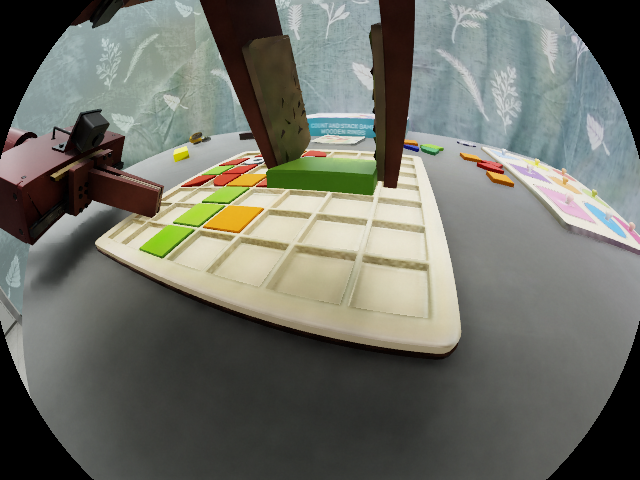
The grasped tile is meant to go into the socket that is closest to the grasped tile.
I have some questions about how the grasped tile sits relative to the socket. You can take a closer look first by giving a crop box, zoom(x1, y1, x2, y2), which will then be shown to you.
zoom(210, 170, 420, 380)
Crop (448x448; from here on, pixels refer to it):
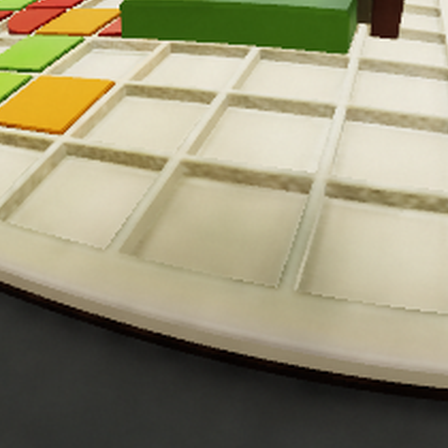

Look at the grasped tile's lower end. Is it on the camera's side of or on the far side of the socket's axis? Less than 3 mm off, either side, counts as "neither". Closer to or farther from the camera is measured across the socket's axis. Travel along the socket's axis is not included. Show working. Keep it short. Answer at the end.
Lower end at [257, 19], socket at [221, 215]
Gap along the axis ≈ 34.6 mm
Pushed straight in, it lands at [262, 215]
Its miss has a component of 3.0 px towards the camera
Scale that way ≈ 3.96 px/mm
Offset = 3.0 / 3.96 = 0.8 mm
Answer: neither

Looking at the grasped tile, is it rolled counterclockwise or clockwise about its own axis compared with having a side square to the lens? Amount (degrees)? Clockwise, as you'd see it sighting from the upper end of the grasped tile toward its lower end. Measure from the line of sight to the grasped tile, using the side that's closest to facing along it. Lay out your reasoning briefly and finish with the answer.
Across its lower end, its midline runs from [166, 15] to [356, 27]
Square to the camera, that would run from [159, 20] to [355, 22]
So it's rolled about 15° clockwise
Answer: Clockwise, 15°

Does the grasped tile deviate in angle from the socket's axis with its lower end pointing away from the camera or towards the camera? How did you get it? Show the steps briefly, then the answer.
If it were straight, the grasped tile would be seen about 70° from end-on
It's seen about 78° from end-on
Its upper end leans 78 - 70 = 8° away from the camera, so its lower end points towards the camera
Answer: Towards

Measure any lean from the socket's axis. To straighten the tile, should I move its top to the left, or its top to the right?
Top to the left

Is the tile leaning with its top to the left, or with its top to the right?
Top to the right

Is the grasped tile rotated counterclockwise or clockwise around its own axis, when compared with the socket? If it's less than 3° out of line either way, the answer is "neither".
neither

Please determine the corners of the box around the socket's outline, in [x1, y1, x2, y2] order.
[116, 159, 314, 290]

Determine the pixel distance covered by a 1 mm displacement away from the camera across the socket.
3.9

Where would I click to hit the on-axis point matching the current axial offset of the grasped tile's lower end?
[203, 20]

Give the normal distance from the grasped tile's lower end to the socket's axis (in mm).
7.1 mm
